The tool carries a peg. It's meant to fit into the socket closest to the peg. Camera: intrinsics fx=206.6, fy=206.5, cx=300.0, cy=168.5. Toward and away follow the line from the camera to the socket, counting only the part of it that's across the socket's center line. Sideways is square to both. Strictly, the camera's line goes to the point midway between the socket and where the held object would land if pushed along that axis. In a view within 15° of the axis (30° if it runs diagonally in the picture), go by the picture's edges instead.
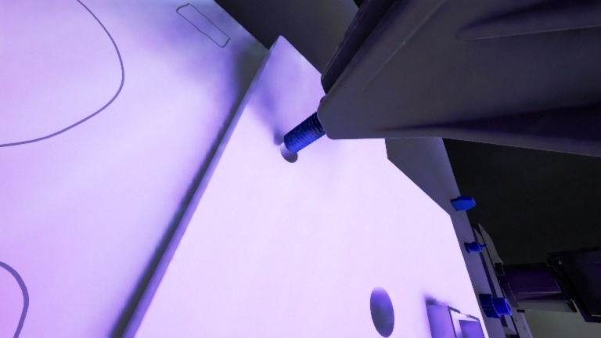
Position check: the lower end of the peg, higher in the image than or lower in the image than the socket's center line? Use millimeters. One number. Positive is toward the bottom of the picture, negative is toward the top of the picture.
-2.3

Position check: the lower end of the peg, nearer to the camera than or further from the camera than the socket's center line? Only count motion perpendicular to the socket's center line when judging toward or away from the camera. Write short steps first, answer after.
Leading end at (290, 143), socket at (289, 152)
Gap along the axis ≈ 5.2 mm
Pushed straight in, it lands at (282, 149)
Its miss has a component of 3.9 px nearer to the camera
Scale that way ≈ 1.67 px/mm
Offset = 3.9 / 1.67 = 2.3 mm
So: nearer

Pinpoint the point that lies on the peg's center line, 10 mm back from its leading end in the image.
(309, 130)

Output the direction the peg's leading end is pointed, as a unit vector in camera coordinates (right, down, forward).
[-0.68, 0.37, 0.63]

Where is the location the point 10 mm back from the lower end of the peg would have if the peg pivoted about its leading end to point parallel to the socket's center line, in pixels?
(309, 130)
